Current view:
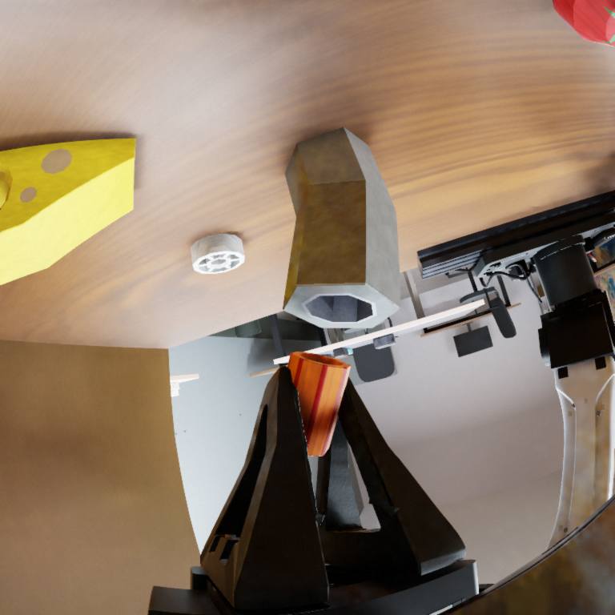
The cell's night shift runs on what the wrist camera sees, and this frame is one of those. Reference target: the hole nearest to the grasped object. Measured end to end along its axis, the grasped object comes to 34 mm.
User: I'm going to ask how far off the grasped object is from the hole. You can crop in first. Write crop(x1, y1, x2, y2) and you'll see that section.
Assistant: crop(250, 250, 470, 470)
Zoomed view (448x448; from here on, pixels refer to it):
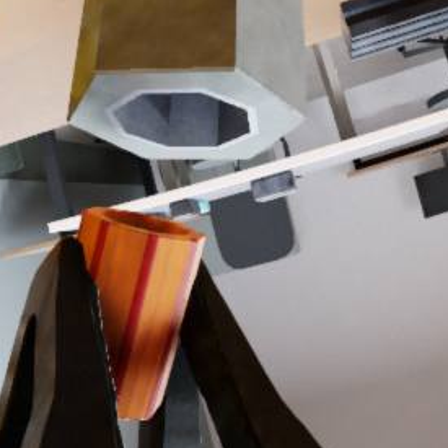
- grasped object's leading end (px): (145, 222)
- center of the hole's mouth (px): (182, 122)
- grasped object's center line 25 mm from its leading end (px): (113, 351)
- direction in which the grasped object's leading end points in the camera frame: [0.23, -0.97, 0.00]
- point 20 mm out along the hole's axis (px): (174, 236)
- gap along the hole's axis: 15.4 mm
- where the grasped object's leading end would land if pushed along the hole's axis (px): (152, 142)
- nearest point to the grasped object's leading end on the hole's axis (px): (176, 209)
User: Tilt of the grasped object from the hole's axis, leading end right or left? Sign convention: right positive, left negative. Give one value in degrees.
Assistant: 8.7
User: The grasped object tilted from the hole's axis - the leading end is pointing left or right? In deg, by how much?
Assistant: right, 8.7°
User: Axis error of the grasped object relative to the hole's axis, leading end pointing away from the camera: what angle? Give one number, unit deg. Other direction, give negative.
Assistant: -23.0
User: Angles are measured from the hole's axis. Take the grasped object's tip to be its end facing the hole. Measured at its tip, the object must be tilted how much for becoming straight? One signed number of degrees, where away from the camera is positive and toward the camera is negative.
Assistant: +23.0°
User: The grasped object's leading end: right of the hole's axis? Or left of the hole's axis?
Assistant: left
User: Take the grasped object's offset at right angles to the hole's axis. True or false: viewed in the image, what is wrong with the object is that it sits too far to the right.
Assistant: False
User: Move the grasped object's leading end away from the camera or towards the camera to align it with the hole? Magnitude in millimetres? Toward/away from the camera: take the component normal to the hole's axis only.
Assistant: towards, 10.3 mm
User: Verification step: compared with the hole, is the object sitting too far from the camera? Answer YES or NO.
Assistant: YES
